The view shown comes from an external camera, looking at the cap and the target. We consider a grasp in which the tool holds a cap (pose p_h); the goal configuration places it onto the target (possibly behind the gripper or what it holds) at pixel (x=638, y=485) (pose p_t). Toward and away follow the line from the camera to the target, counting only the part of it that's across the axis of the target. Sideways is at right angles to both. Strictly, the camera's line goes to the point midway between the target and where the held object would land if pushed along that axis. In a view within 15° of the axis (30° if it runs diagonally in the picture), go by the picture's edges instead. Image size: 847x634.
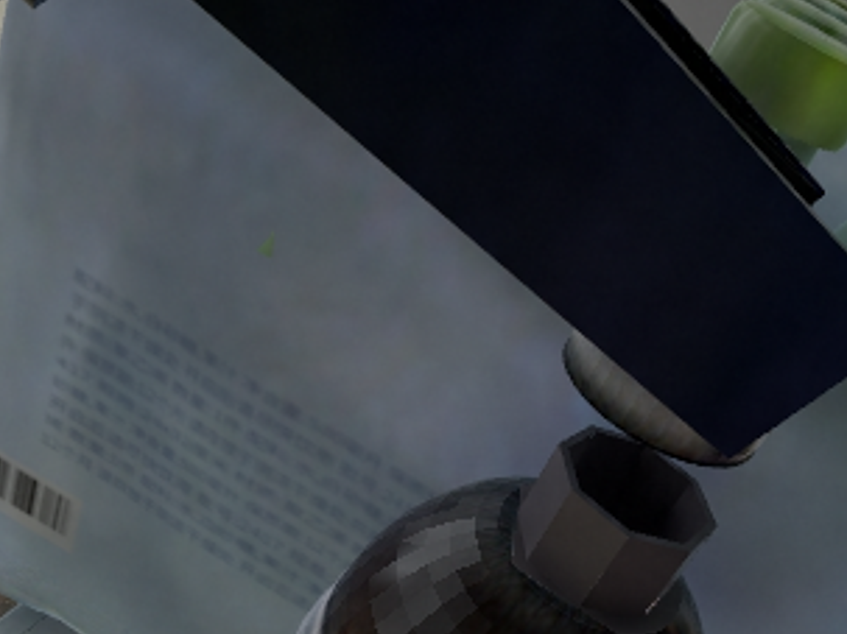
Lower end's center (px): [660, 393]
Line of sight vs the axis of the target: 59°
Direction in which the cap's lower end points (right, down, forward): [-0.39, 0.75, 0.53]
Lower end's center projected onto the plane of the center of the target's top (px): [623, 451]
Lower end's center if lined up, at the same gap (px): [678, 426]

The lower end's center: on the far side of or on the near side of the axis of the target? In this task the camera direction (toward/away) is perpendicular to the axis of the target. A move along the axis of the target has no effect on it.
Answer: Far side

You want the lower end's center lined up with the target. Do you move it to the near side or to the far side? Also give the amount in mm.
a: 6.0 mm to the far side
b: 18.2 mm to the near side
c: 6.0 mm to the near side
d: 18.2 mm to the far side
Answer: c

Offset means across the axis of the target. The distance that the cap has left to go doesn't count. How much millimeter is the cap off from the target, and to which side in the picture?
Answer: 4.7 mm to the left

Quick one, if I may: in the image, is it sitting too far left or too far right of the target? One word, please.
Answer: left

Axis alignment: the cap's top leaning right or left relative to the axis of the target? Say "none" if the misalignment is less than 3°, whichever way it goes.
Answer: none

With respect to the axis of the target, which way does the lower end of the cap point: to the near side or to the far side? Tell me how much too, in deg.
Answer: Far side, 1°
